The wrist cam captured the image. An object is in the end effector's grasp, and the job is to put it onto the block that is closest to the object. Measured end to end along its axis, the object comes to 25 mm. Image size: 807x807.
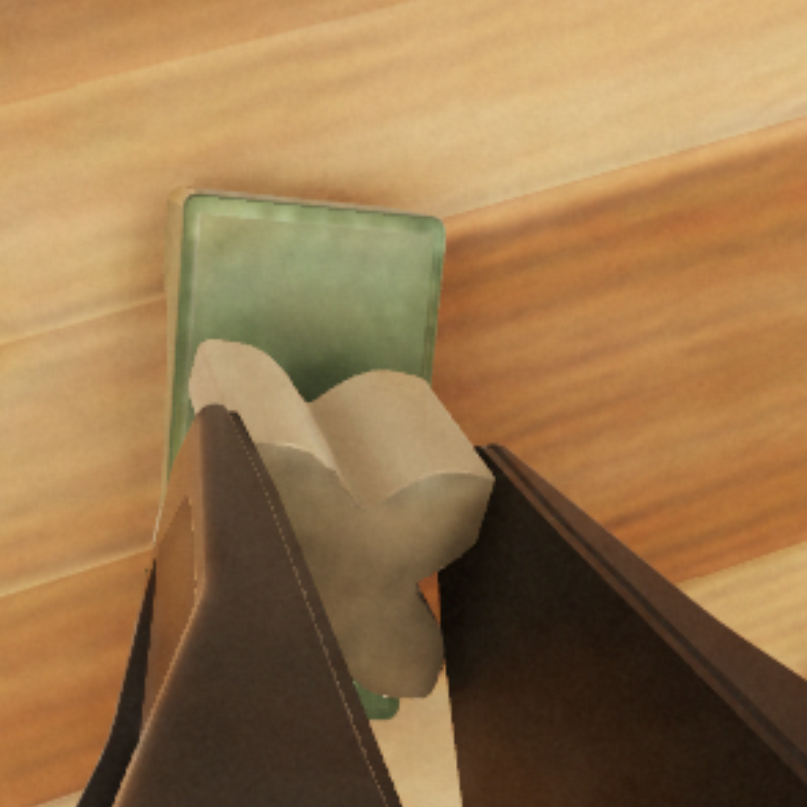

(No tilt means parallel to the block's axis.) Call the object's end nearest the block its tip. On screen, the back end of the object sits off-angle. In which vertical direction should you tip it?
Up
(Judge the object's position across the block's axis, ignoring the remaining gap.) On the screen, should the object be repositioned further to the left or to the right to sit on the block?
It should be repositioned further to the right.
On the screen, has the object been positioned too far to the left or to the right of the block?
It has been positioned too far to the left.
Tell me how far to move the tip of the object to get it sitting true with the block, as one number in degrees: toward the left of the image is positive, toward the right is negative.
-2°
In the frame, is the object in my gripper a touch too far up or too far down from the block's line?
up
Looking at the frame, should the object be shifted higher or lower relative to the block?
Lower
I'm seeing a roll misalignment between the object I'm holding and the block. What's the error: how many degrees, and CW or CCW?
7° CW
